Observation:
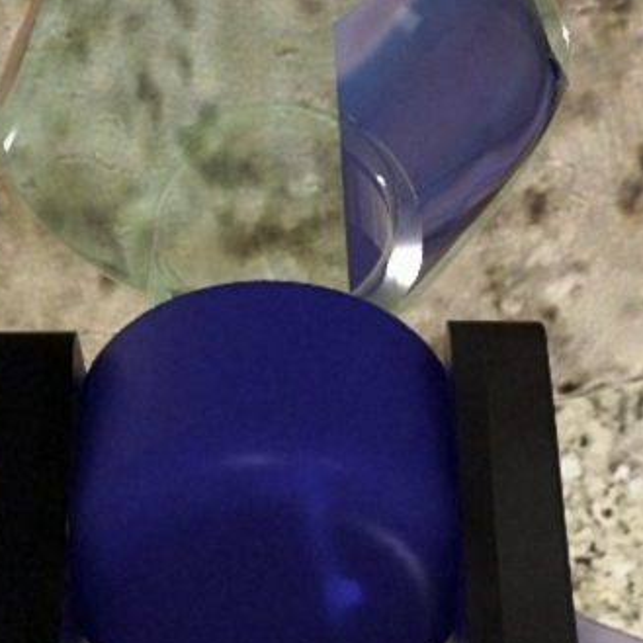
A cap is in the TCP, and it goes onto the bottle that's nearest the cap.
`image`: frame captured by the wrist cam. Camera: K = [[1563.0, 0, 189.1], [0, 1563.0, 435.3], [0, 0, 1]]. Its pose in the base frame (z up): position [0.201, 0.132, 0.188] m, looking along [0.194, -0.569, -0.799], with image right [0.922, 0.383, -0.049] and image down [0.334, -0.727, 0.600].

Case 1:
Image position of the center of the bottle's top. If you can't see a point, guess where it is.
(271, 312)
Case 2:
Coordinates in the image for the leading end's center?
(266, 429)
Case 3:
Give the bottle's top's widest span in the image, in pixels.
255 px
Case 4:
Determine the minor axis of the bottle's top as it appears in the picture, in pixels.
216 px
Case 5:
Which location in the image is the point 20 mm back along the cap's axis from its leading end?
(263, 616)
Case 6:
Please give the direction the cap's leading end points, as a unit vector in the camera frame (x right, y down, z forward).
[0.04, -0.68, 0.73]
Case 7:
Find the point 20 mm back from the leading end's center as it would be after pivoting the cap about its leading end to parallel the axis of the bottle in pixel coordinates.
(263, 596)
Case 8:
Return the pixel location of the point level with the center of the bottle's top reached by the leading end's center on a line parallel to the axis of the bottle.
(269, 249)
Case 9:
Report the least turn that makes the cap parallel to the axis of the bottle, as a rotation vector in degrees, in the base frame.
[-5, -2, 0]
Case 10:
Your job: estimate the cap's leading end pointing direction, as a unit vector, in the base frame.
[-0.04, 0.10, -0.99]
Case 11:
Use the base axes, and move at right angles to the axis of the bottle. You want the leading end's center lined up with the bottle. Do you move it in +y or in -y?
-y
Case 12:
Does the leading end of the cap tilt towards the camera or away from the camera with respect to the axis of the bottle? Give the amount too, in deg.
Towards, 6 degrees
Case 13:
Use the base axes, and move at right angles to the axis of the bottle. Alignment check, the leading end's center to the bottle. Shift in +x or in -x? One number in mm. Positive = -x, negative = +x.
-3.2
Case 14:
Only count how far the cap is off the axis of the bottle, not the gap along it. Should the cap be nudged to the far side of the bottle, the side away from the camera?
Yes
